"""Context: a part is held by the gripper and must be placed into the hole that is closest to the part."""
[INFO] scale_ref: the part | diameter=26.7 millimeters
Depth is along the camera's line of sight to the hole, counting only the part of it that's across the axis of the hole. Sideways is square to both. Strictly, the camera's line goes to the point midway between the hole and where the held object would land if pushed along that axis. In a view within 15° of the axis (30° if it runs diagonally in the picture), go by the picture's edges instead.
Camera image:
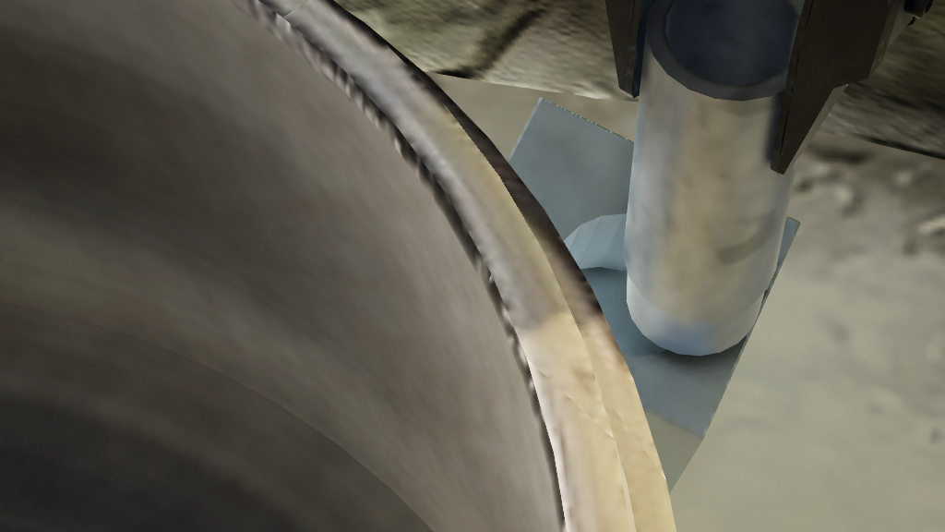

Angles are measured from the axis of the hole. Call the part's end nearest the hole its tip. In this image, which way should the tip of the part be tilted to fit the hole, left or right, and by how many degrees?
Left, 10 degrees
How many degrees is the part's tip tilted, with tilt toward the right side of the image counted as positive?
10°
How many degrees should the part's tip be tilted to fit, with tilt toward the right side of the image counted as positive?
-10°
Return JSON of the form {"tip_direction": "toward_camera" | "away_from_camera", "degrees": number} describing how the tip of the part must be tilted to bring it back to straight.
{"tip_direction": "away_from_camera", "degrees": 2}
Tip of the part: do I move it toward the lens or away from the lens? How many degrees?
Away from the lens, 2°
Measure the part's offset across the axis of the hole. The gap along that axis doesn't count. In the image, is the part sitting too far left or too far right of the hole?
Right
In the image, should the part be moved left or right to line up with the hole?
Left
